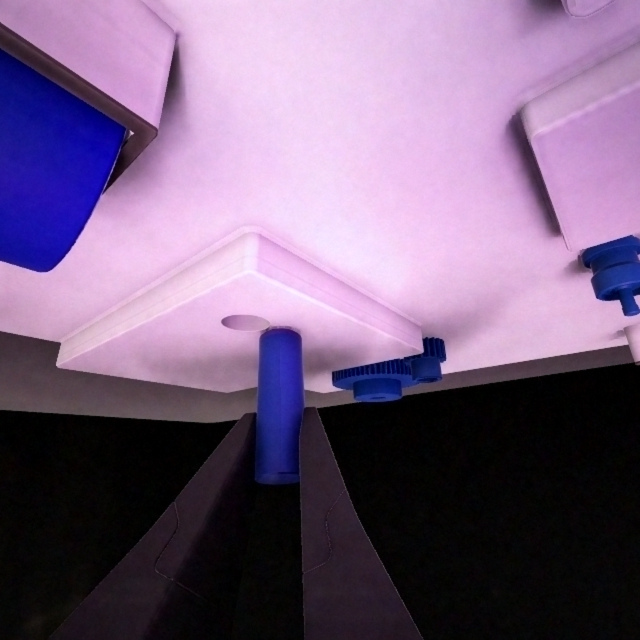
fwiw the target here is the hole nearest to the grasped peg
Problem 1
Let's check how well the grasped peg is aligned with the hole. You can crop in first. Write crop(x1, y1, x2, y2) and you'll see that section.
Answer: crop(90, 270, 360, 540)
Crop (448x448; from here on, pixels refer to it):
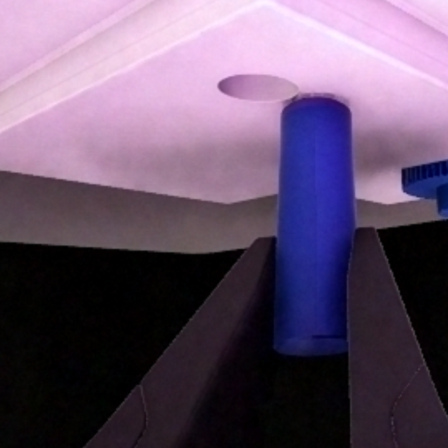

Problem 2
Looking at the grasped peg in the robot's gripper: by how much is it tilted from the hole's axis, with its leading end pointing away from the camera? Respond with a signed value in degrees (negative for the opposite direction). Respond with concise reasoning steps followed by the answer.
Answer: If it were straight, the grasped peg would be seen about 72° from end-on
It's seen about 59° from end-on
Its rear end leans 72 - 59 = 13° nearer to the camera, so its leading end points further from the camera
So: 13

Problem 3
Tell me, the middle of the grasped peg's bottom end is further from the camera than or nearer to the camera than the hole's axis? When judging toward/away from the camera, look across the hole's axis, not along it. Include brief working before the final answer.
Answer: Leading end at (316, 114), hole at (258, 89)
Gap along the axis ≈ 2.9 mm
Pushed straight in, it lands at (316, 102)
Its miss has a component of 11.3 px further from the camera
Scale that way ≈ 1.53 px/mm
Offset = 11.3 / 1.53 = 7.4 mm
So: further

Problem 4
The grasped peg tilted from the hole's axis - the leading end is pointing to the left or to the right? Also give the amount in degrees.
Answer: left, 1°

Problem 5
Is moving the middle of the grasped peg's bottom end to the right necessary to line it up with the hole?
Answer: no

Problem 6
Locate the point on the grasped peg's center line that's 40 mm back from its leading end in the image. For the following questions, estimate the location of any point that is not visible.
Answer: (317, 295)

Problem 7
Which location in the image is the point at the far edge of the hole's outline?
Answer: (259, 102)

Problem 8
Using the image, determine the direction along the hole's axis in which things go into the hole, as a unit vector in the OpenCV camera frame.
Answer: [-0.02, -0.93, 0.36]

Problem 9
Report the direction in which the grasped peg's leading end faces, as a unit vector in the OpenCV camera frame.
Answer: [-0.07, -0.82, 0.56]

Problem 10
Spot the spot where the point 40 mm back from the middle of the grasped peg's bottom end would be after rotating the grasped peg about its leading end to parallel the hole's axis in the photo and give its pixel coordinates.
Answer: (312, 302)
